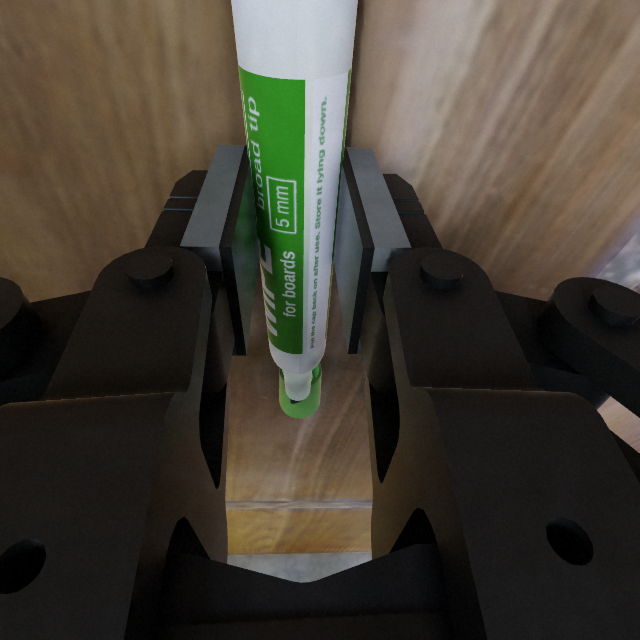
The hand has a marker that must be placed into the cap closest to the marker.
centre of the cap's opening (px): (300, 369)
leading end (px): (295, 402)
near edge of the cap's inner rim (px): (300, 385)
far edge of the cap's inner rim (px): (300, 353)
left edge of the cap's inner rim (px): (282, 368)
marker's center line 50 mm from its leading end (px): (293, 294)
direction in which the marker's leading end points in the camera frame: [-0.04, 0.69, 0.72]
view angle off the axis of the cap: 32°
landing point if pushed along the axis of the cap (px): (295, 405)
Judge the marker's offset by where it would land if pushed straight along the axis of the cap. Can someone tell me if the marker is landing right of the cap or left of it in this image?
It's landing left of it.
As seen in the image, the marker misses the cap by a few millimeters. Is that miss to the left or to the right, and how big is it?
To the left, 1.7 mm
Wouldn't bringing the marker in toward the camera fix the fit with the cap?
No
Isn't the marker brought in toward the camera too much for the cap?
Yes
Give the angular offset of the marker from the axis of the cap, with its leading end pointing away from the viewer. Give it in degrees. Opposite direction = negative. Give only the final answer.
-4
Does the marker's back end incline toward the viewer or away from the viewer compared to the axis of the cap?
away
